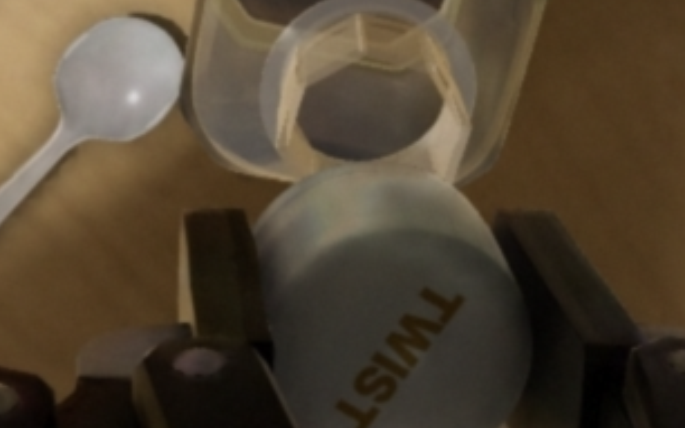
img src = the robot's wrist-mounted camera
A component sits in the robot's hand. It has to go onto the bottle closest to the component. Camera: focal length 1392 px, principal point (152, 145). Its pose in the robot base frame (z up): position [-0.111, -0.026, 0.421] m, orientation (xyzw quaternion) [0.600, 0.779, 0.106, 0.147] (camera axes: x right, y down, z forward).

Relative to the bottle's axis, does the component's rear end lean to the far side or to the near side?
near side

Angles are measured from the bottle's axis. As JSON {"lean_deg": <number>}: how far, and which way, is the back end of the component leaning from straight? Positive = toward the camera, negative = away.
{"lean_deg": 3}

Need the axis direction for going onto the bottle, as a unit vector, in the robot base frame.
[0.00, 0.00, -1.00]

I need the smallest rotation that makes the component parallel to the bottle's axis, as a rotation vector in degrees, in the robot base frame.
[4, 6, 0]

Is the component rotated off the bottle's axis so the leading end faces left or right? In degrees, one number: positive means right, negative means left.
-6

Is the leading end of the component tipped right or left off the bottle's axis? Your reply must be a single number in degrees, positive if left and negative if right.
+6

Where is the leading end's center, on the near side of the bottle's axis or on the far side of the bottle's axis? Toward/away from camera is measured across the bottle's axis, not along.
far side

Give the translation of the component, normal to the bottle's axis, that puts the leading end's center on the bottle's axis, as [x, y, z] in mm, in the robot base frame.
[-9.0, -0.4, 0.0]

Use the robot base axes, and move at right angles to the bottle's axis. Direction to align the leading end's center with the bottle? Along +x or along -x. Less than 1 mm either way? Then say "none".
-x
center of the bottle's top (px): (372, 139)
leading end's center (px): (364, 284)
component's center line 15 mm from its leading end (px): (384, 334)
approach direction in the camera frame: [0.10, -0.34, 0.93]
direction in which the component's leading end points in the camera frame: [0.00, -0.27, 0.96]
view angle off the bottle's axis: 20 deg
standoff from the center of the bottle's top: 28 mm
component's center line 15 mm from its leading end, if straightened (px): (370, 343)
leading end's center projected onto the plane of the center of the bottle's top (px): (356, 198)
